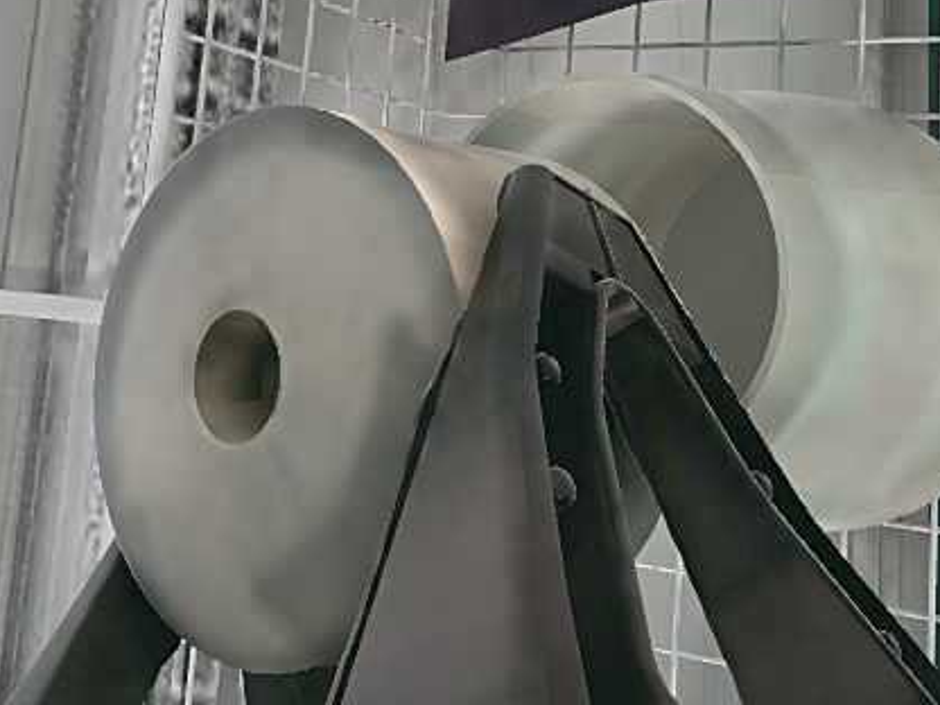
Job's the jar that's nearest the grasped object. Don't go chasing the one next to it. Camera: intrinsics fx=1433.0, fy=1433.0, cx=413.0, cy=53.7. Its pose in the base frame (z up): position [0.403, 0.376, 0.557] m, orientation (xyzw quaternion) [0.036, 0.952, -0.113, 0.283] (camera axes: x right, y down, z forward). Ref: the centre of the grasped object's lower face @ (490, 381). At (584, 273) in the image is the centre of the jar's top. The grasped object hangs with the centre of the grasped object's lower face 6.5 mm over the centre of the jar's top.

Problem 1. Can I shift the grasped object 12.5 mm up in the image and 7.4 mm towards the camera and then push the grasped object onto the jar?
Not yet. Swing the grasped object's tail end 9° towards the camera, pivoting on its leading end. Then make that move, and push it straight on.

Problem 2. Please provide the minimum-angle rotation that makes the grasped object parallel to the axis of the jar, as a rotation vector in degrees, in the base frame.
[0, -9, 0]

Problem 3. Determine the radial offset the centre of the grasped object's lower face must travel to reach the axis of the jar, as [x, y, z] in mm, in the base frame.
[-8.6, -11.7, 0.0]

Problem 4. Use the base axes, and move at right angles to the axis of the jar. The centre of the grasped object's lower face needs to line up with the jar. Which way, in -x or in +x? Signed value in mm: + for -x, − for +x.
8.6

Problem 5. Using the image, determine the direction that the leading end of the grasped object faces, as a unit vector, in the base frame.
[-0.16, 0.01, -0.99]

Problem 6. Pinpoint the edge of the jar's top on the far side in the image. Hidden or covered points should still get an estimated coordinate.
(410, 263)

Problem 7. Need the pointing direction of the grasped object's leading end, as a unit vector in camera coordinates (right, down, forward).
[0.68, 0.18, 0.72]

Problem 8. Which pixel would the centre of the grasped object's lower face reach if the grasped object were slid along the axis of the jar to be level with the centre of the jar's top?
(519, 381)

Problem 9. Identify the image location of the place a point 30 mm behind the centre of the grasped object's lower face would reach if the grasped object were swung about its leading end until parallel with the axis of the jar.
(325, 378)
